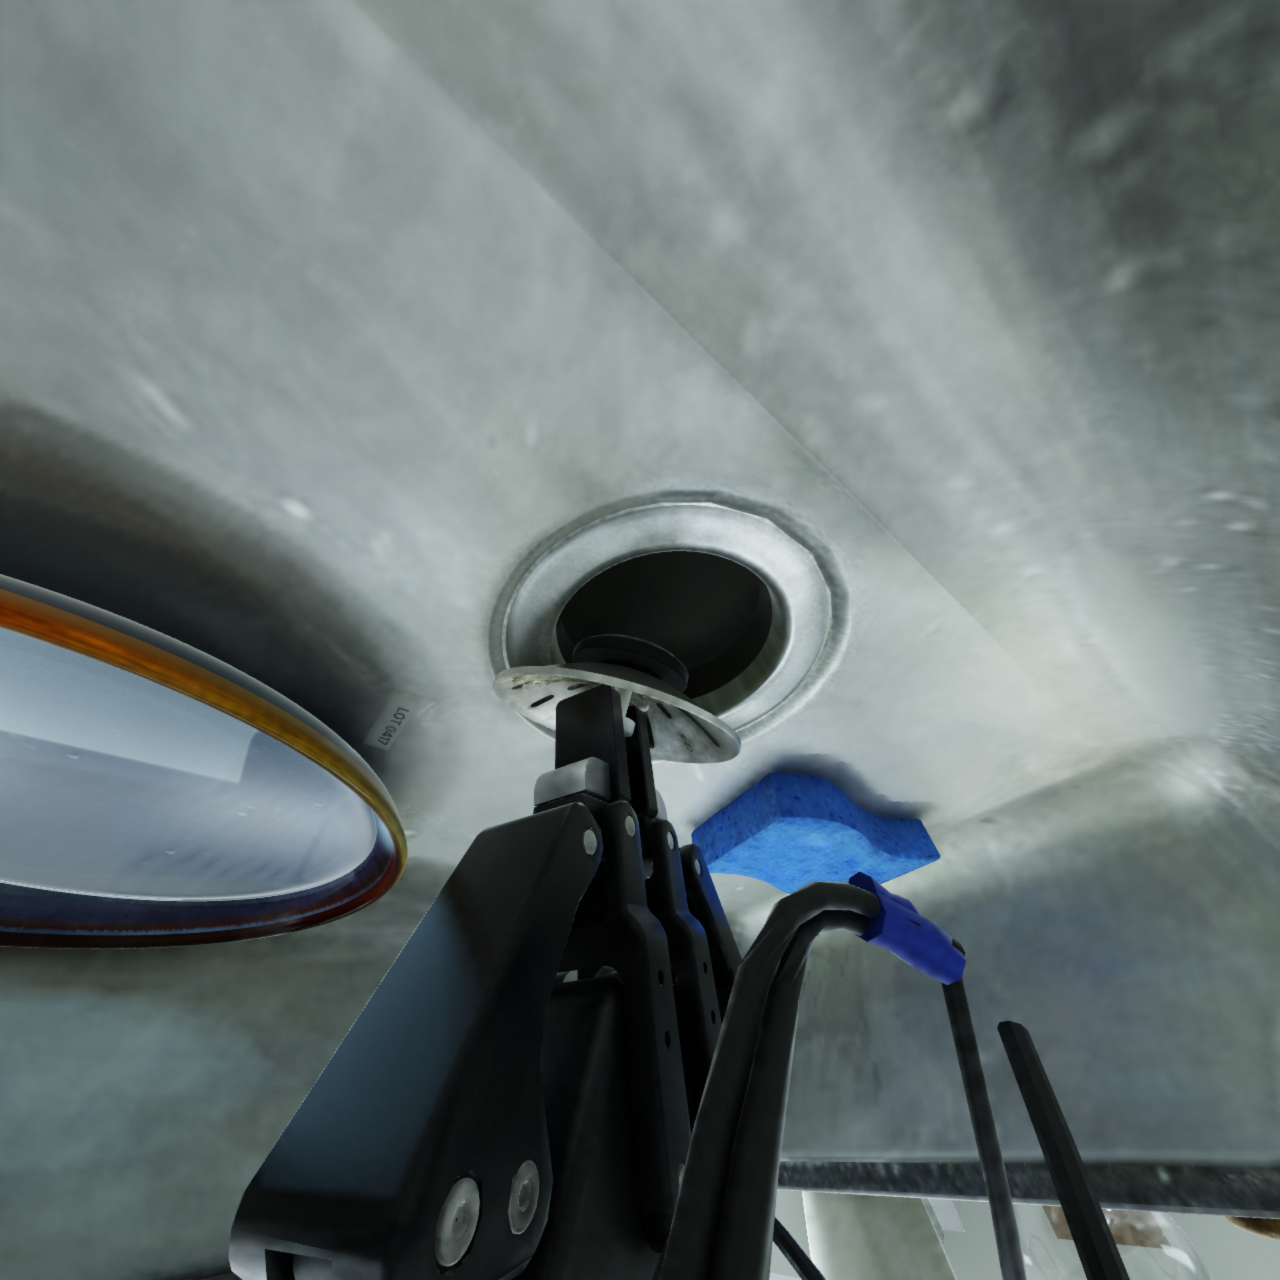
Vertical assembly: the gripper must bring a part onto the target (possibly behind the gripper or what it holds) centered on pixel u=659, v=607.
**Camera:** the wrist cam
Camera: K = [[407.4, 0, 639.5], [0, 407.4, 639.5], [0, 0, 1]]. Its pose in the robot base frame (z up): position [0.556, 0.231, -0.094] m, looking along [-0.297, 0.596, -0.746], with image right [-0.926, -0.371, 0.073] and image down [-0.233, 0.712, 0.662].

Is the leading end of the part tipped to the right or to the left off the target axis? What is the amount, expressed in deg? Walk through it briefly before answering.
Leading end at (633, 657)
10 mm back along its center line: (626, 682)
If it were straight, that would be at (635, 677)
The difference has a component of 9.8 px to the left
At about 2.86 px/mm, that's 9.8 / 2.86 = 3.4 mm
Its tail end leans asin(3.4 / 10) = 20° that way, so its leading end points to the right
Answer: 20° right
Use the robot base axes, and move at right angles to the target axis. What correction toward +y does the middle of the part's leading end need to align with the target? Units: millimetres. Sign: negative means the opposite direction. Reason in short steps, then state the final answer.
Move to the right ≈ 12.9 mm, along [-0.88, -0.47, 0.00]
Move further from the camera ≈ 2.2 mm, along [-0.47, 0.88, 0.00]
y: 12.9 × -0.47 + 2.2 × 0.88 = -4.1 mm
Answer: -4.1
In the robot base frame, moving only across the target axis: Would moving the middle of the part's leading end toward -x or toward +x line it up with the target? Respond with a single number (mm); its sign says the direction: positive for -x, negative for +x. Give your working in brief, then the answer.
Move to the right ≈ 12.9 mm, along [-0.88, -0.47, 0.00]
Move further from the camera ≈ 2.2 mm, along [-0.47, 0.88, 0.00]
x: 12.9 × -0.88 + 2.2 × -0.47 = -12.4 mm
Answer: 12.4
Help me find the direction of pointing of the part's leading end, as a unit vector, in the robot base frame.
[-0.15, -0.45, -0.88]
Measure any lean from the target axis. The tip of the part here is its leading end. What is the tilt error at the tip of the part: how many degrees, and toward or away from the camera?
20° toward the camera
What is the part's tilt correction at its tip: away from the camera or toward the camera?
The tip needs 20° away from the camera.
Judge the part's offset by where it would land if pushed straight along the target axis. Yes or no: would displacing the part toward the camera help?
No
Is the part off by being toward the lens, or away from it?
Toward the lens, 2.2 mm.
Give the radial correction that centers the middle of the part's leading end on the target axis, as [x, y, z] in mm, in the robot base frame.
[-12.4, -4.2, 0.0]
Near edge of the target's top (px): (650, 513)
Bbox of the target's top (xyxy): [559, 512, 758, 675]
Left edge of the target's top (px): (562, 620)
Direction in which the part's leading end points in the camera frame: [0.24, -0.87, 0.43]
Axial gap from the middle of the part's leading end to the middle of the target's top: 30.4 mm
